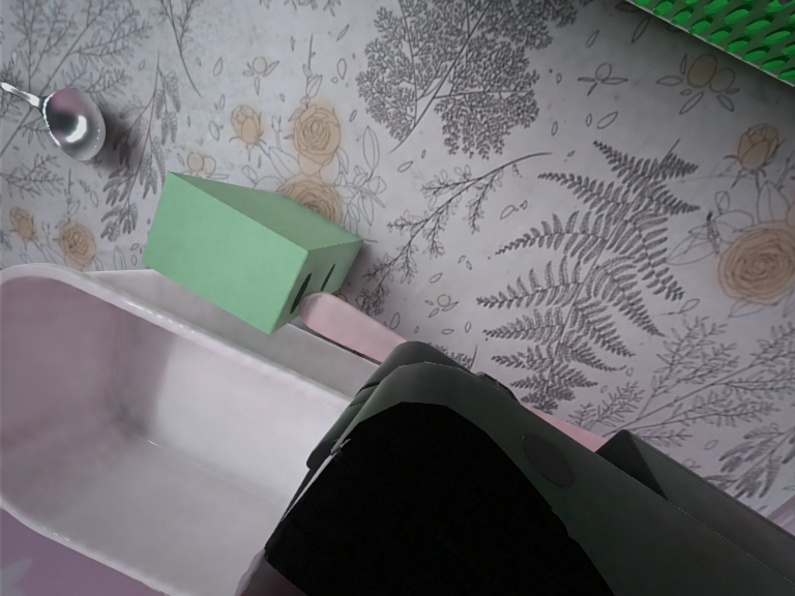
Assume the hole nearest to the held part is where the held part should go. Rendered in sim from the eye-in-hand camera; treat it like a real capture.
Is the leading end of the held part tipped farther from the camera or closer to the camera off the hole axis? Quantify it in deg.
Closer, 3 degrees
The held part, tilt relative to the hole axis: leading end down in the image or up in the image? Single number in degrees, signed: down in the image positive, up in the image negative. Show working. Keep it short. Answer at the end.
Leading end at [299, 300]
30 mm back along its center line: [371, 337]
If it were straight, that would be at [370, 340]
The difference has a component of 3.2 px up in the image
At about 2.7 px/mm, that's 3.2 / 2.7 = 1.2 mm
Its rear end leans asin(1.2 / 30) = 2° that way, so its leading end points down in the image
=> +2
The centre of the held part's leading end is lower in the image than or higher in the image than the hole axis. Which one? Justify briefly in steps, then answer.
Leading end at [299, 300], hole at [300, 293]
Gap along the axis ≈ 1.1 mm
Pushed straight in, it lands at [297, 299]
Its miss has a component of 6.2 px down in the image
Scale that way ≈ 2.73 px/mm
Offset = 6.2 / 2.73 = 2.3 mm
=> Lower
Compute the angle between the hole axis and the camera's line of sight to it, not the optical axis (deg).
75 degrees
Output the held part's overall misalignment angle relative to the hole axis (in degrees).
3 degrees
